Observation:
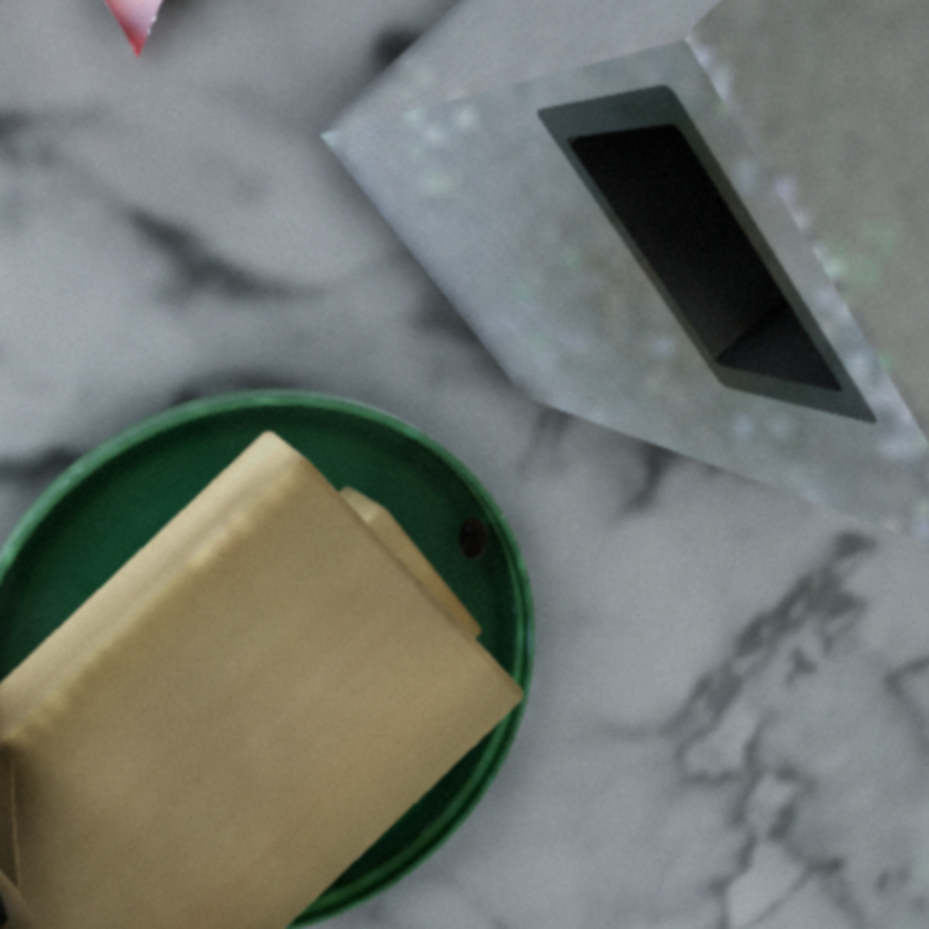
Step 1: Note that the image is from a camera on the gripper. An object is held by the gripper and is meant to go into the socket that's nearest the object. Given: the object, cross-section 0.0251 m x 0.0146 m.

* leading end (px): [392, 555]
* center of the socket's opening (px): [700, 261]
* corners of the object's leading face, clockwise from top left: [267, 426], [304, 455], [530, 697], [460, 632]
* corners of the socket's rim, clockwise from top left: [564, 138], [676, 123], [845, 393], [718, 365]
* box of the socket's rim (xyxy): [564, 123, 845, 393]
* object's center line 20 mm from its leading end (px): [204, 736]
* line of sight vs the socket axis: 66°
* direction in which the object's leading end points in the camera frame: [0.72, -0.69, 0.02]
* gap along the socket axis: 34.4 mm
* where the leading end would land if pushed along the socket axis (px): [714, 253]
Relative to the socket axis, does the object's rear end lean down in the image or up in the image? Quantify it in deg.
1° down
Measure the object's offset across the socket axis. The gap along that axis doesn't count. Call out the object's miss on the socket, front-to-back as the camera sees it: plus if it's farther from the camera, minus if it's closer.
-2.8 mm
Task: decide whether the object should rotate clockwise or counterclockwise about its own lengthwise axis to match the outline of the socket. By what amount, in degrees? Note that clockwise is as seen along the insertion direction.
5° clockwise
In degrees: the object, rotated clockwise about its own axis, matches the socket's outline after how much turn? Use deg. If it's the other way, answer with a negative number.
5
